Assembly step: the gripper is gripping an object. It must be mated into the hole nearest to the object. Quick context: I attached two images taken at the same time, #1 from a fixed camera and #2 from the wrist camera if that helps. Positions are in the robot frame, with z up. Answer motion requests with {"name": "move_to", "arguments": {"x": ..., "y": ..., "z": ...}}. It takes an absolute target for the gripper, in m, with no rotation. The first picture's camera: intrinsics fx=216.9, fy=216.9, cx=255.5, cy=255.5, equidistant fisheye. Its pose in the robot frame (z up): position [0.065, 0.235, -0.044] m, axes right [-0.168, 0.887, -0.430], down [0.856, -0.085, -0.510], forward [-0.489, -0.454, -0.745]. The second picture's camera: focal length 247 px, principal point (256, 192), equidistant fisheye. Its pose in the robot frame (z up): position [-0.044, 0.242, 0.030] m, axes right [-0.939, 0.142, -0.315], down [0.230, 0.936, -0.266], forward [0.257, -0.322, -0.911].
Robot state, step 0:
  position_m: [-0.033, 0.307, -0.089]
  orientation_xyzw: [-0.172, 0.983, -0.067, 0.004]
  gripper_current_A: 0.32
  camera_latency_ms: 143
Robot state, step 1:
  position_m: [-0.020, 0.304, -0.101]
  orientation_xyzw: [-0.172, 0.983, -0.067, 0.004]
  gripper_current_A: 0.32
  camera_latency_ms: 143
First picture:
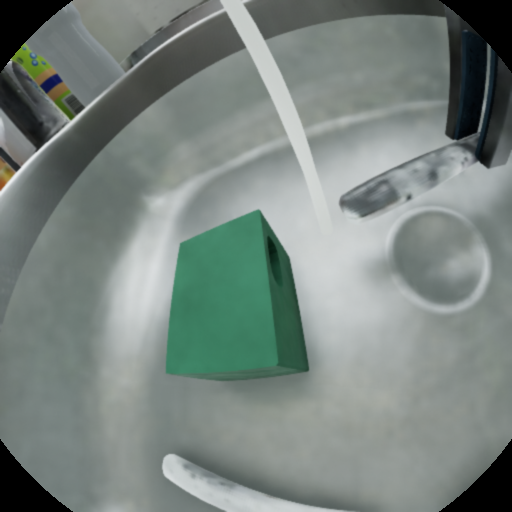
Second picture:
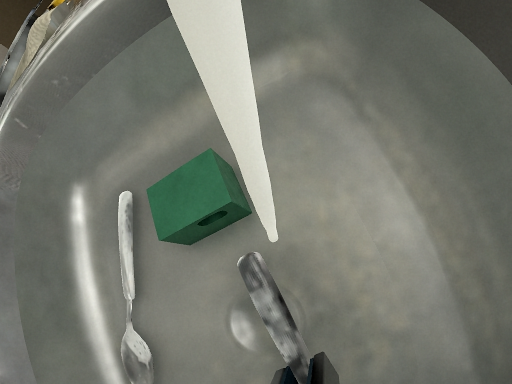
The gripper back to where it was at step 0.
{"name": "move_to", "arguments": {"x": -0.033, "y": 0.307, "z": -0.089}}
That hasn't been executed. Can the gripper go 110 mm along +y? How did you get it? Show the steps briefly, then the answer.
Now at [-0.020, 0.304, -0.101]
Move by [0.000, 0.110, 0.000]
x: -0.020 + 0.000 = -0.020
y: 0.304 + 0.110 = 0.414
z: -0.101 + 0.000 = -0.101
=> {"name": "move_to", "arguments": {"x": -0.020, "y": 0.414, "z": -0.101}}
